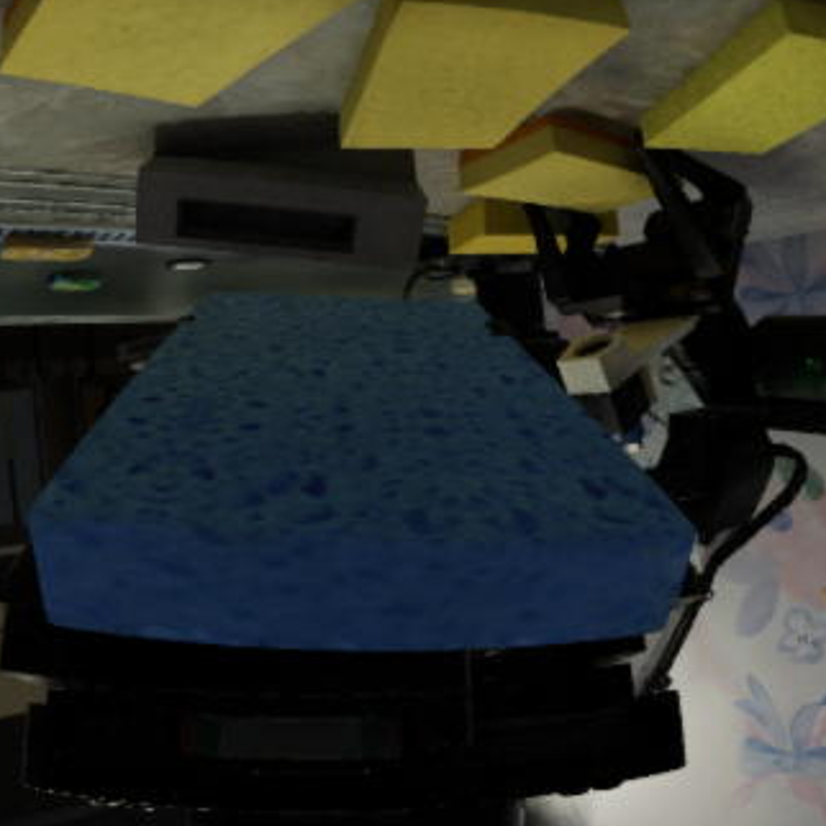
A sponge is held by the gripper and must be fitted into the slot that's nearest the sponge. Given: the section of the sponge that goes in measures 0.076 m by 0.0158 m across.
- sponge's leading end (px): [342, 322]
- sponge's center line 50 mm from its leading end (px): [348, 381]
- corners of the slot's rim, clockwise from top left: [177, 197], [358, 216], [352, 255], [174, 237]
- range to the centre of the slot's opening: 28.7 cm
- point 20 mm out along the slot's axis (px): [262, 239]
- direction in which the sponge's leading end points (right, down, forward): [-0.02, -0.29, 0.96]
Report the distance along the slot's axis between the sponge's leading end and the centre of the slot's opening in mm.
Can't tell exactly at this size: about 84 to 113 mm. A closer look would help.
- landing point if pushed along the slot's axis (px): [330, 219]
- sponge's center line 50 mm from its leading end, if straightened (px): [353, 420]
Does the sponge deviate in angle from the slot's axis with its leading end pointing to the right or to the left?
right
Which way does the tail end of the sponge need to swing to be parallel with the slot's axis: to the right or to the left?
right
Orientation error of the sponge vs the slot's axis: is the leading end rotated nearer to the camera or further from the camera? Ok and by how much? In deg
further, 10.2°
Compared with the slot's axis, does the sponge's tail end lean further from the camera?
no
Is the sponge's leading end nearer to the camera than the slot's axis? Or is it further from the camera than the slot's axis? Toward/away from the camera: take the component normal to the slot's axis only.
nearer
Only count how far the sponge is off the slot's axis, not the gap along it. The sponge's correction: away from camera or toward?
Away from the camera.
